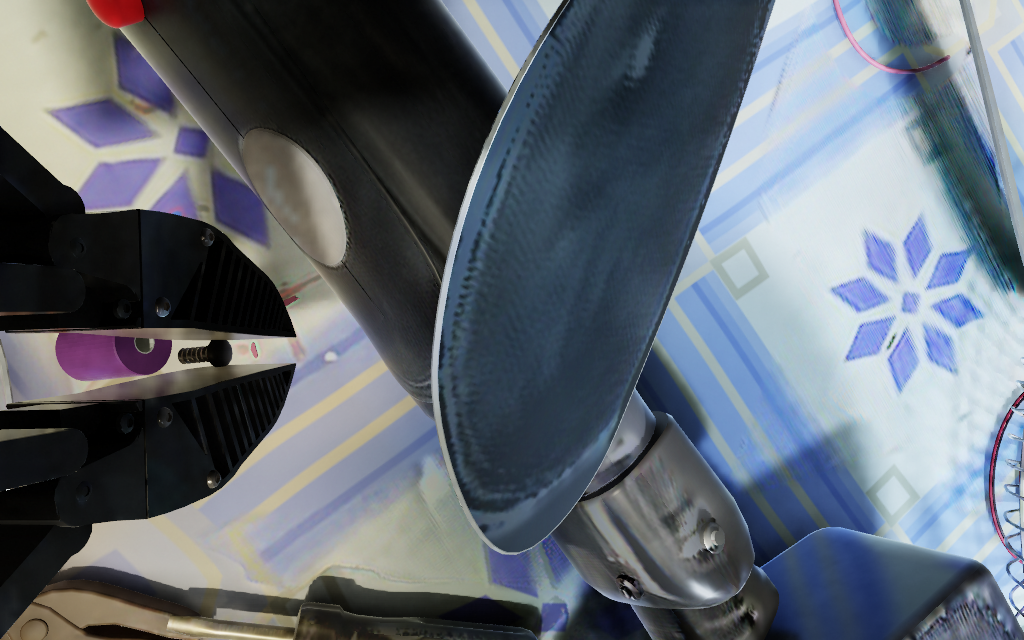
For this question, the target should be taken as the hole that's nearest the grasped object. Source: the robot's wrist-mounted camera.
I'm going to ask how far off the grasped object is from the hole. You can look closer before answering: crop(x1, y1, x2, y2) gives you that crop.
crop(100, 290, 270, 460)
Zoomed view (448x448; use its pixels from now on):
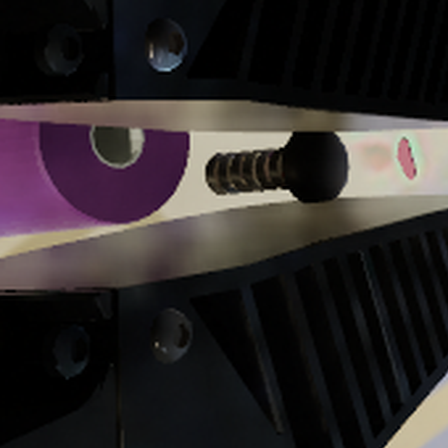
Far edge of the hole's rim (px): [141, 134]
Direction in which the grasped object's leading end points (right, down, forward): [-0.96, 0.09, 0.28]

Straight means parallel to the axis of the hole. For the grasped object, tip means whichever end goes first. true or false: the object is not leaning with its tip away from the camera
true

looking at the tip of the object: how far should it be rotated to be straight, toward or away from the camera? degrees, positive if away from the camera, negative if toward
+4°

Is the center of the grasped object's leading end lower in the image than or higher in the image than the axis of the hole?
Lower

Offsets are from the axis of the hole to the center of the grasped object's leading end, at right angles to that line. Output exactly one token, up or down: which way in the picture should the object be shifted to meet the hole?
up

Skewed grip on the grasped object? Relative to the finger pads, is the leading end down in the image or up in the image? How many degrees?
Down, 4°
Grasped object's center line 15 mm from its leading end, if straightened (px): [315, 162]
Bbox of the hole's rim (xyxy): [92, 109, 141, 164]
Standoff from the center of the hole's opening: 12 mm
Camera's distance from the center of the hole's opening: 21.5 cm
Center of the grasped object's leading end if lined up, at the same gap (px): [202, 126]
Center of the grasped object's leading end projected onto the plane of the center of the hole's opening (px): [120, 185]

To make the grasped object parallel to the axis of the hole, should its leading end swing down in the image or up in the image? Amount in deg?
Down, 1°
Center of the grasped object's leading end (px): [206, 175]
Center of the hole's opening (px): [117, 137]
